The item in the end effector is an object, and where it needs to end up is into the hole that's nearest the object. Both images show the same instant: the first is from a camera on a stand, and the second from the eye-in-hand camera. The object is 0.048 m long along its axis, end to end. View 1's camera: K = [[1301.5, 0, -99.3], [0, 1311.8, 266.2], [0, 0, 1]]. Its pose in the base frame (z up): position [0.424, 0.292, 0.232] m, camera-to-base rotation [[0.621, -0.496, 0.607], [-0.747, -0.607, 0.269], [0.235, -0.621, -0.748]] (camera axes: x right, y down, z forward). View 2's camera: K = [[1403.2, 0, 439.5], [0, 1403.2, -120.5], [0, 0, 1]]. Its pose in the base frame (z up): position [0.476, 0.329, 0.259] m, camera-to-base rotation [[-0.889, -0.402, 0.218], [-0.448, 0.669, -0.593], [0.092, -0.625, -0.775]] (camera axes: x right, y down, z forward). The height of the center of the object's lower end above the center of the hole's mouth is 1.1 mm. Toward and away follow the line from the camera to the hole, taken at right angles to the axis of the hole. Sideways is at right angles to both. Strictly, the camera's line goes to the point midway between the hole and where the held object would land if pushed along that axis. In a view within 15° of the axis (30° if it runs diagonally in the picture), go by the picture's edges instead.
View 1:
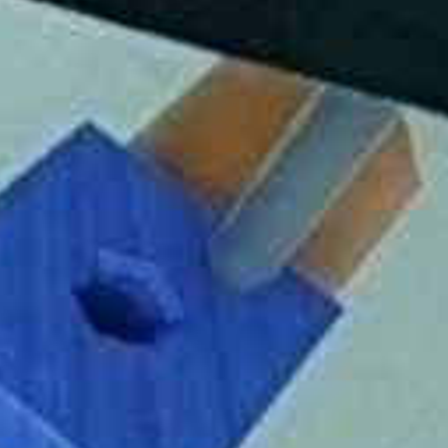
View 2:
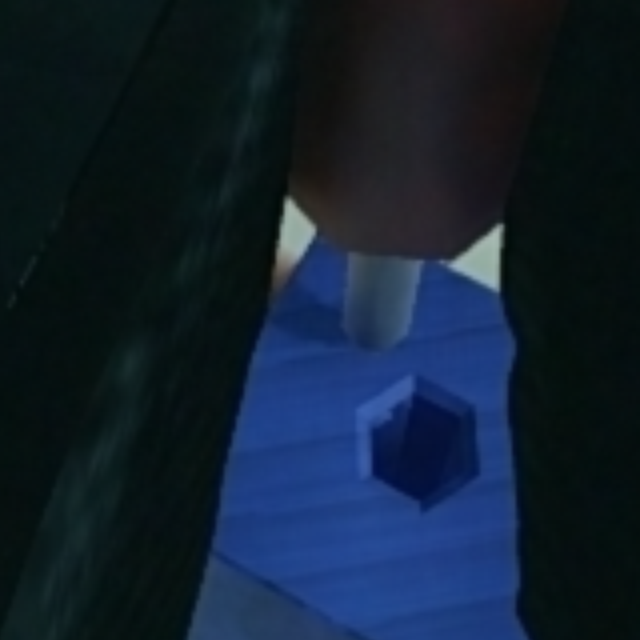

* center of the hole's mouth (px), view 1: (125, 299)
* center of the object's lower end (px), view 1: (223, 284)
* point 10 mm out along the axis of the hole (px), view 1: (189, 193)
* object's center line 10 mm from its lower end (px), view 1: (299, 181)
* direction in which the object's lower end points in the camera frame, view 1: [-0.26, 0.61, 0.75]
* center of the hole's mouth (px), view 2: (418, 441)
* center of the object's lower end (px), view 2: (372, 336)
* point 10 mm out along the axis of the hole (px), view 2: (433, 384)
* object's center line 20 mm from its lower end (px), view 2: (396, 182)
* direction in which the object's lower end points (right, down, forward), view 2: [-0.10, 0.64, 0.76]
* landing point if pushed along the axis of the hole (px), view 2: (372, 343)
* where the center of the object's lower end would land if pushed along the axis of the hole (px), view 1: (216, 294)
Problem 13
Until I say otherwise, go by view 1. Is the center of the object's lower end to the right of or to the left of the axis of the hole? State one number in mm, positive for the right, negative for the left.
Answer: 4.6
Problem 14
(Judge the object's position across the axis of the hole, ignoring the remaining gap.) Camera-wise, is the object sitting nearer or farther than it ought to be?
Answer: farther
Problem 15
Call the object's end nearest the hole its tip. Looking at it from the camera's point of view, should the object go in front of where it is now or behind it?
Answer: front
